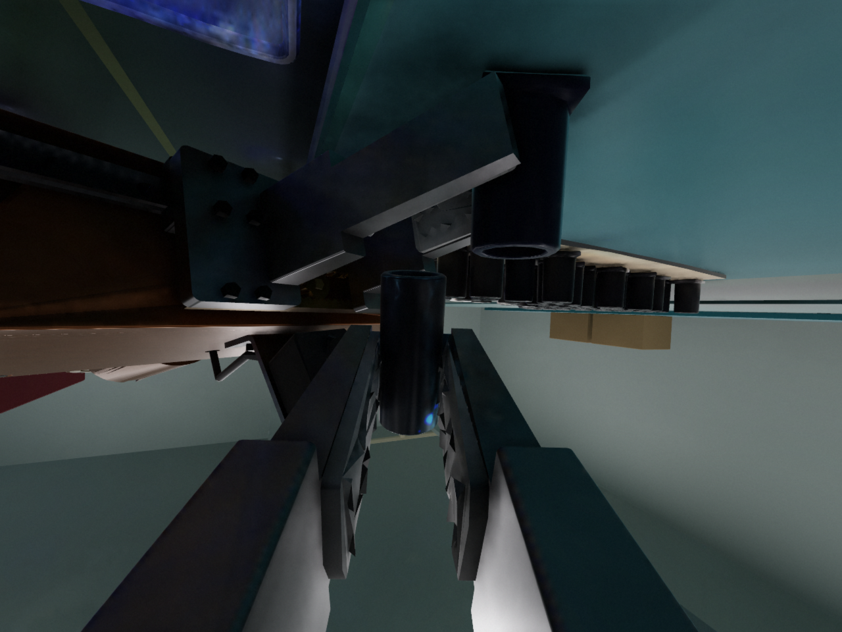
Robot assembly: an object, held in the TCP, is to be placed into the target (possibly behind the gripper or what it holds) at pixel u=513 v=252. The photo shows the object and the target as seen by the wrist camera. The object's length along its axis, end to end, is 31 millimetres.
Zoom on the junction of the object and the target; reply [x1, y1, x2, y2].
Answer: [190, 70, 670, 550]
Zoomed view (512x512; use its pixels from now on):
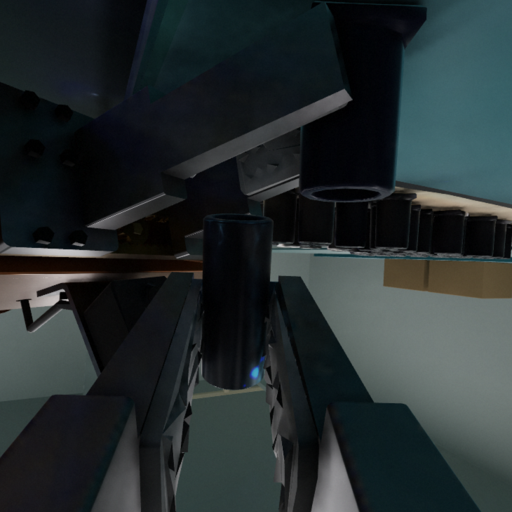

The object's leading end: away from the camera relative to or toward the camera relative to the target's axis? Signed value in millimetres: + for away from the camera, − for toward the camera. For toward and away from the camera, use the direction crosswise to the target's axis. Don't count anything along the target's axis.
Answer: -13.8

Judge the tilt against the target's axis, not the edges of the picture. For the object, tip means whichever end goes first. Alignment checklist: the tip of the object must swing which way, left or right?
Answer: left

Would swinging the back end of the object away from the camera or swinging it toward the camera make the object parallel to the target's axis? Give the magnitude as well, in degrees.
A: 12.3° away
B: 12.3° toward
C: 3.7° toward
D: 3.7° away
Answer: B

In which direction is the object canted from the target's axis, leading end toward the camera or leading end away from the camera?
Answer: toward

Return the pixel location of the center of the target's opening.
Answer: [344, 195]

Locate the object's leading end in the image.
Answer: [238, 217]

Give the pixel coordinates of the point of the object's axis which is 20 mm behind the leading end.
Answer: [234, 321]

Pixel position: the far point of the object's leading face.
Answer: [244, 214]

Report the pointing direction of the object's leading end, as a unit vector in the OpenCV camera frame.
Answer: [0.04, -0.97, -0.23]

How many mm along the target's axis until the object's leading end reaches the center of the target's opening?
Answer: 6.8 mm

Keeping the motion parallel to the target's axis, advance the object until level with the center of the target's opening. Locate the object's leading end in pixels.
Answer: [240, 179]

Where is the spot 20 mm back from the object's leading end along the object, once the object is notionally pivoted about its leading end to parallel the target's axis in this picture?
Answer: [233, 328]

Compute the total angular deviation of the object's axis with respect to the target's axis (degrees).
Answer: 12.4
